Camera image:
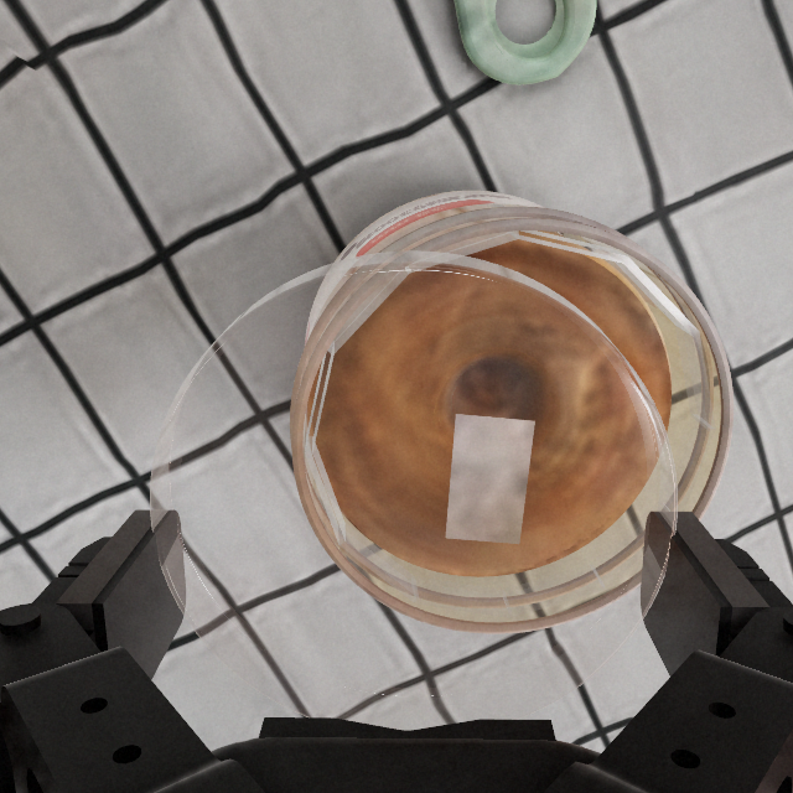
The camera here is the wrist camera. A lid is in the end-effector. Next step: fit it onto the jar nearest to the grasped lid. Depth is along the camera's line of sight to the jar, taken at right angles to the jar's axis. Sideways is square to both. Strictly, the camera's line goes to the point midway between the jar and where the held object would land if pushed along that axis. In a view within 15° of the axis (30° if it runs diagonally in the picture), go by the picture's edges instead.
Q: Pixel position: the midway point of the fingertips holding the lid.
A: [412, 547]
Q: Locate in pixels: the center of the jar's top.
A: [517, 446]
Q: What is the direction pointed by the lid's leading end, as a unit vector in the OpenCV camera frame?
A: [0.02, -0.33, 0.94]
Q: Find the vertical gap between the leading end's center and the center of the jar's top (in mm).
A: 9.1 mm
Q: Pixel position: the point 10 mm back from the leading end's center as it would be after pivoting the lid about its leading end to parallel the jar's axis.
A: [418, 523]
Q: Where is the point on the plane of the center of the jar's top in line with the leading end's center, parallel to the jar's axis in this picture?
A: [407, 474]
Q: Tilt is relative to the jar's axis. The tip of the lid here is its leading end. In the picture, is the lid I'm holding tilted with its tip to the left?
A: No
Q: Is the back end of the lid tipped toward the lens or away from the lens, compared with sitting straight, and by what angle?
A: Toward the lens, 3°
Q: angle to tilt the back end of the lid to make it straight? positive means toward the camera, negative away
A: -3°
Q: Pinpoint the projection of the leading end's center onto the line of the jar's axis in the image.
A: [528, 466]
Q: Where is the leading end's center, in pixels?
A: [412, 495]
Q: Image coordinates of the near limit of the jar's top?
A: [442, 234]
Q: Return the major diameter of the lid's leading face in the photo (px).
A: 490 px
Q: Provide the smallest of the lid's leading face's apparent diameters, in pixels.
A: 444 px
